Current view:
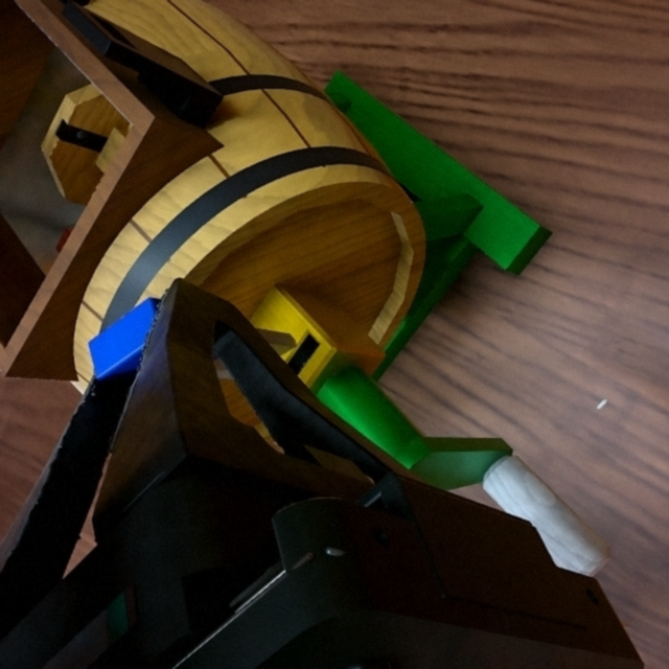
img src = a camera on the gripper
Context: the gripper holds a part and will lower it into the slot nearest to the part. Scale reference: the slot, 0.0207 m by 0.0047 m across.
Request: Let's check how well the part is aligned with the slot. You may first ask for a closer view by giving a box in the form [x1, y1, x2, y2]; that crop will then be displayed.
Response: [60, 260, 410, 610]
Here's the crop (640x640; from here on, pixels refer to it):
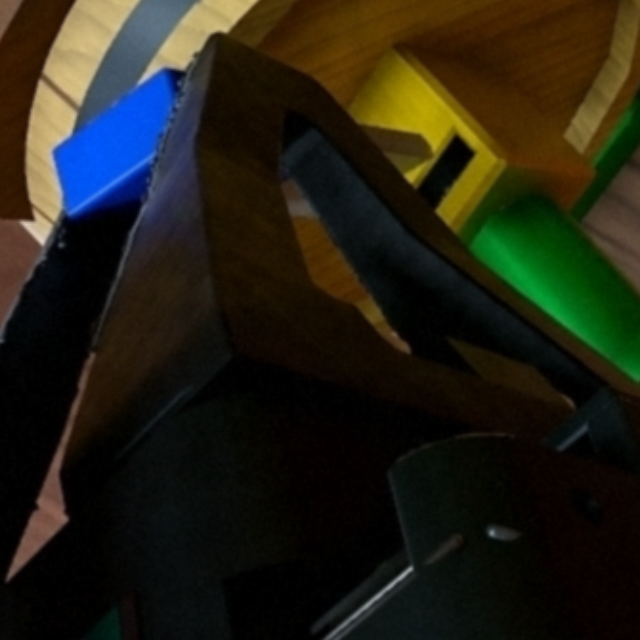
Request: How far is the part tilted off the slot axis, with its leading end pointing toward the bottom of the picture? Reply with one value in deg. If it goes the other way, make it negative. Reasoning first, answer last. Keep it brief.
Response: Leading end at (387, 178)
50 mm back along its center line: (118, 144)
If it were straight, that would be at (116, 146)
The difference has a component of 2.2 px toward the top of the picture
At about 8.56 px/mm, that's 2.2 / 8.56 = 0.3 mm
Its back end leans asin(0.3 / 50) = 0° that way
=> 0
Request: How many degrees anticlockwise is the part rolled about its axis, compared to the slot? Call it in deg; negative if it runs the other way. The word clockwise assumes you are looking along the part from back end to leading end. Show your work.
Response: Across its leading end, its midline runs from (384, 169) to (390, 188)
Matched to the slot, that would run from (381, 172) to (393, 185)
So it's rolled about 23° clockwise
=> -23
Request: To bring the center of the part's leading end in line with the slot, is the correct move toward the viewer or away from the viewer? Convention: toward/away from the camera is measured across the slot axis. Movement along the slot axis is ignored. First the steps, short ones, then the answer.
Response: Leading end at (387, 178), slot at (425, 194)
Gap along the axis ≈ 15.2 mm
Pushed straight in, it lands at (449, 186)
Its miss has a component of 23.2 px toward the viewer
Scale that way ≈ 5.13 px/mm
Offset = 23.2 / 5.13 = 4.5 mm
=> Away
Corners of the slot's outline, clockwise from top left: (453, 130), (474, 152), (398, 257), (378, 234)
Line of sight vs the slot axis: 38°
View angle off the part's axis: 39°
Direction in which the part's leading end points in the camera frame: [0.56, 0.10, 0.82]
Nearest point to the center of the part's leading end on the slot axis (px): (362, 187)
